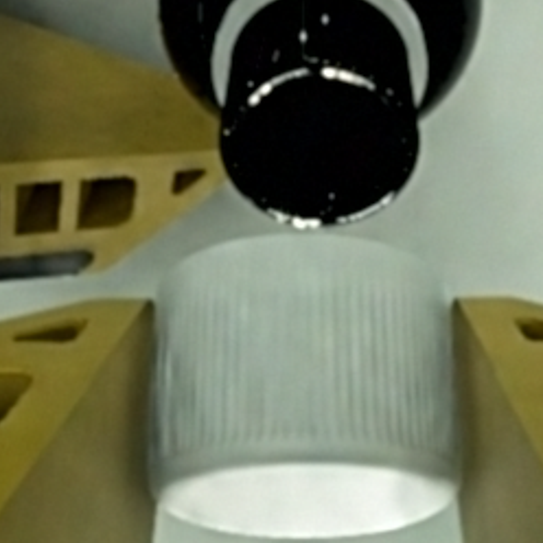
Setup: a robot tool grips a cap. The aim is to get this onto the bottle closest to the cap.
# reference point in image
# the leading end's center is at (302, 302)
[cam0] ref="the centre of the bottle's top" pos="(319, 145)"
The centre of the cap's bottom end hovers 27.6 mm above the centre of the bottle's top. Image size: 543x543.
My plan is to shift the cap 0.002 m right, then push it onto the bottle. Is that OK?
Not yet. Swing the cap's rear end 24° closer to the camera, pivoting on its leading end. Then make that move, and slide it straight on.
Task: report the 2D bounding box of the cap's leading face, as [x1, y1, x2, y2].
[156, 231, 448, 358]
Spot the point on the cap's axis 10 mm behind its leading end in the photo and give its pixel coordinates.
(303, 402)
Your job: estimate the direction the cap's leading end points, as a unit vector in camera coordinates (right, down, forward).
[-0.05, -0.78, 0.62]
